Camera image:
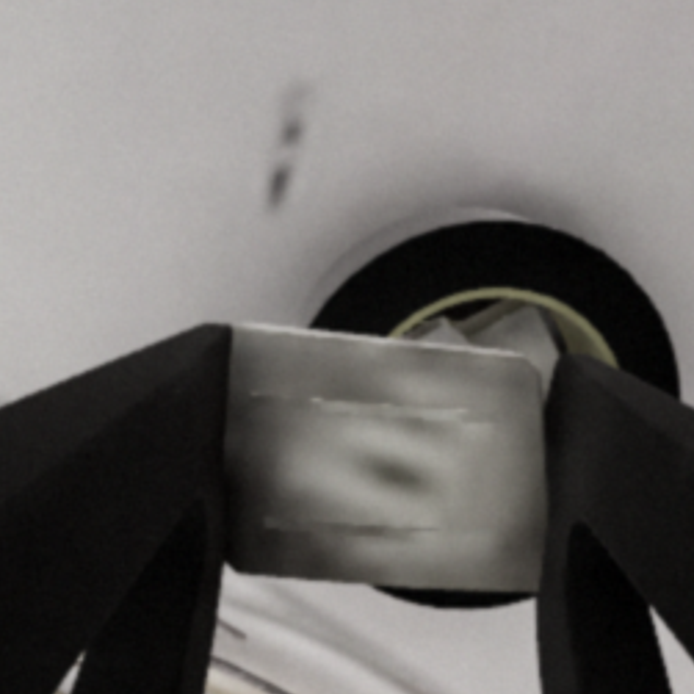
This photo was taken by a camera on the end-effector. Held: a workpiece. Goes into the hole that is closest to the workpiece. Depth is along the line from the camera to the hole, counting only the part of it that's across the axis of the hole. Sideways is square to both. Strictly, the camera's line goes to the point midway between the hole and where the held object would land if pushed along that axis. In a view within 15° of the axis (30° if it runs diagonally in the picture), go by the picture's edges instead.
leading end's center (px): [387, 448]
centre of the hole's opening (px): [492, 432]
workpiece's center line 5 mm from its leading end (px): [388, 459]
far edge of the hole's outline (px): [546, 535]
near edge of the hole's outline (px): [429, 314]
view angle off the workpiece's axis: 11°
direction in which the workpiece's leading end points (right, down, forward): [-0.09, -0.02, 1.00]
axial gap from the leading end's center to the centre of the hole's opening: 0.0321 m
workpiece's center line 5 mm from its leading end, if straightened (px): [394, 469]
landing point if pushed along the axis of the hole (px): [357, 357]
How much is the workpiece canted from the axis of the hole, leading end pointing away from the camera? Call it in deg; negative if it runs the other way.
12
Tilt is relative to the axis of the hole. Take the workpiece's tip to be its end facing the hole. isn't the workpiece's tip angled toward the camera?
no
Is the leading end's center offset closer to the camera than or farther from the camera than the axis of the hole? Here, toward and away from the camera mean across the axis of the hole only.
closer
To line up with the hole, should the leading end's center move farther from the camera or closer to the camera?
farther
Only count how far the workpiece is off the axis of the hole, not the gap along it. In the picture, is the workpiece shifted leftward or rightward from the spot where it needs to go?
It's shifted leftward.
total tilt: 12°
